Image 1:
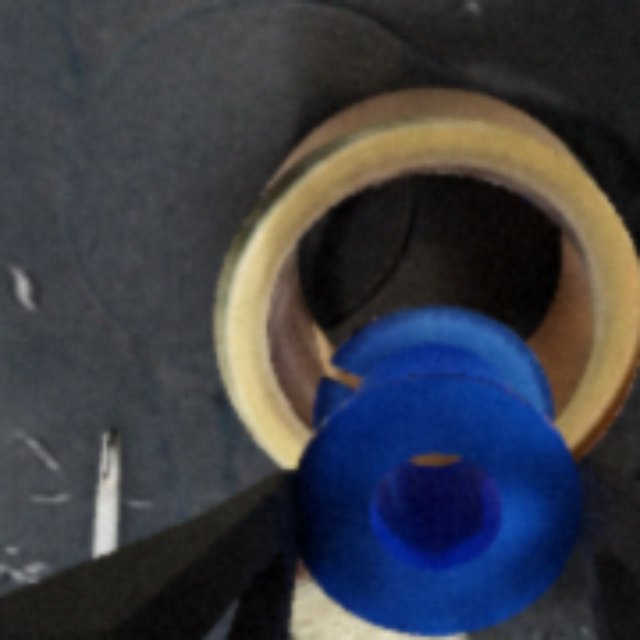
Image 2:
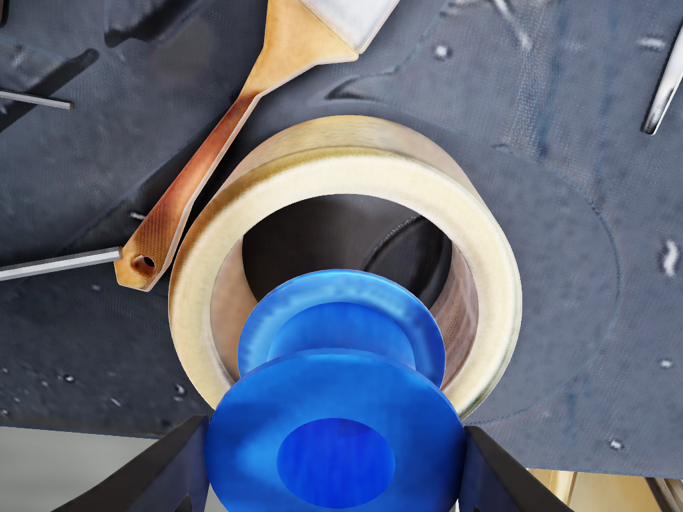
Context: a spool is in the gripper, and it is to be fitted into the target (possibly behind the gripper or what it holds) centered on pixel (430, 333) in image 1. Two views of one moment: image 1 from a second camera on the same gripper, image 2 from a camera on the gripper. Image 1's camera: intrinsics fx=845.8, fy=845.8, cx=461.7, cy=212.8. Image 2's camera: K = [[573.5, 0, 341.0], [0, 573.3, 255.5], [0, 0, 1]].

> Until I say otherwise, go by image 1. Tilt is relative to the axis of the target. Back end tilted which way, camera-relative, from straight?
Toward the camera.

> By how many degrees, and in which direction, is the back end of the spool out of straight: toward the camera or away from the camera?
2°, toward the camera

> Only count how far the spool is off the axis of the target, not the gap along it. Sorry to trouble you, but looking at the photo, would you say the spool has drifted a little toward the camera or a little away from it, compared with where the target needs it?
away

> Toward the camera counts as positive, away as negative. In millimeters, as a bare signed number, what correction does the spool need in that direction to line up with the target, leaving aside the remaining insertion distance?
6.2
